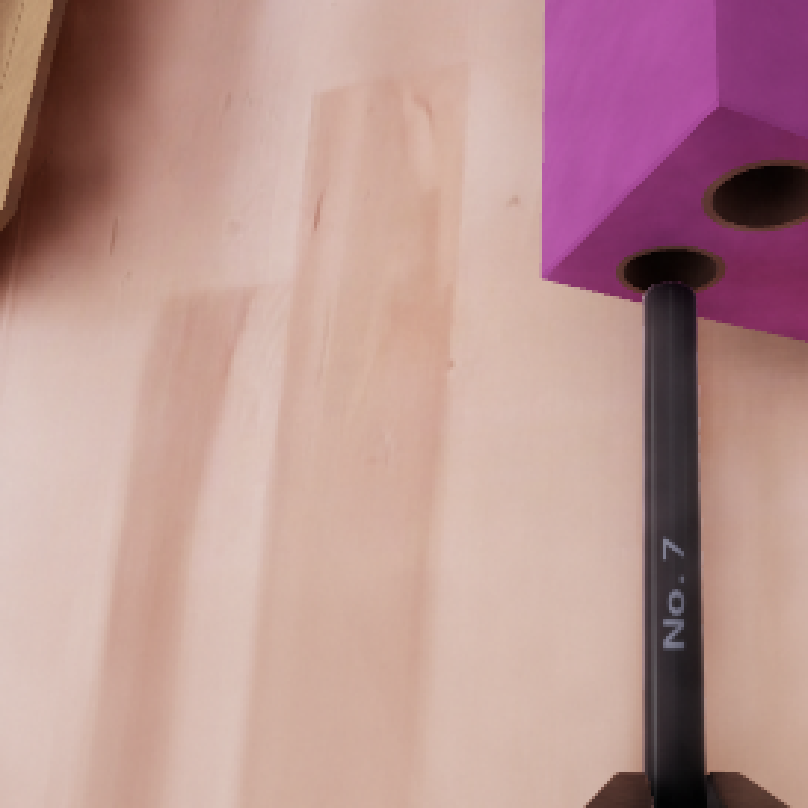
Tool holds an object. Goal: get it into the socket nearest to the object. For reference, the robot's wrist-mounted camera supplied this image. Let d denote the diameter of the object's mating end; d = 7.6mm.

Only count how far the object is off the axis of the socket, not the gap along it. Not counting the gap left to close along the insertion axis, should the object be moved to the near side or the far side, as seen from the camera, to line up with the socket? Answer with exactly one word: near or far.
far
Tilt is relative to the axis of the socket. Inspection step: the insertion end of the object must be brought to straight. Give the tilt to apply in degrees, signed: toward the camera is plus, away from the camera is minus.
-2°
